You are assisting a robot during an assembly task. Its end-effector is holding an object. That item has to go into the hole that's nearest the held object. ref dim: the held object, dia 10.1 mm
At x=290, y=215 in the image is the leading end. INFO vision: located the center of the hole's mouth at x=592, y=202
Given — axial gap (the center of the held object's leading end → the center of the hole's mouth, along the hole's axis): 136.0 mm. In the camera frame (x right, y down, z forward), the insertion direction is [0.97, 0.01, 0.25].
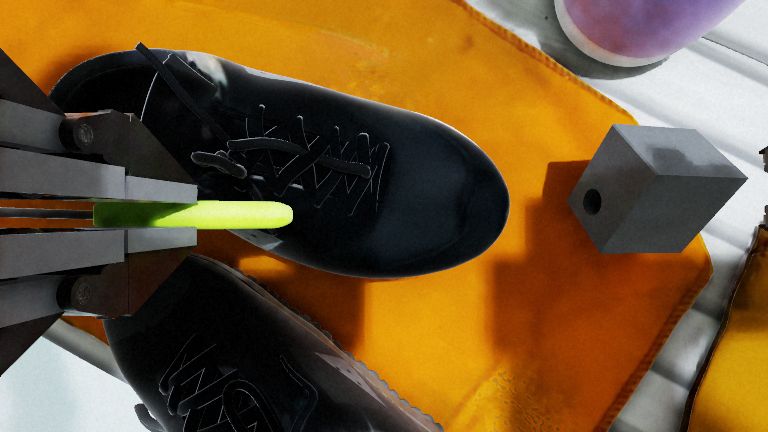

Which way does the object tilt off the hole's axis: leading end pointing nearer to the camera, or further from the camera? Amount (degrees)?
17 deg further

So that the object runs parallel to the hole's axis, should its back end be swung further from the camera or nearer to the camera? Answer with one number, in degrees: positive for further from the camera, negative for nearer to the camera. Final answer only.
17

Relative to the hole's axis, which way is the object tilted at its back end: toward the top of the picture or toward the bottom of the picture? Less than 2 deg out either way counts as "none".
none

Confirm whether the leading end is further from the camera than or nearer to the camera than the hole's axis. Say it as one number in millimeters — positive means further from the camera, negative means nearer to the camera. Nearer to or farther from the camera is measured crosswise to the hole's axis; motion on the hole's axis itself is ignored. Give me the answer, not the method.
-3.3
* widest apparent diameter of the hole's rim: 27 px
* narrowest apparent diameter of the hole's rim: 18 px
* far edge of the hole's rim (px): x=583, y=202
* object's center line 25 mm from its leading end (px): x=223, y=214
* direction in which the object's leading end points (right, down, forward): [0.85, 0.01, 0.53]
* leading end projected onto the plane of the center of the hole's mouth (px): x=596, y=218
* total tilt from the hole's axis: 17 deg
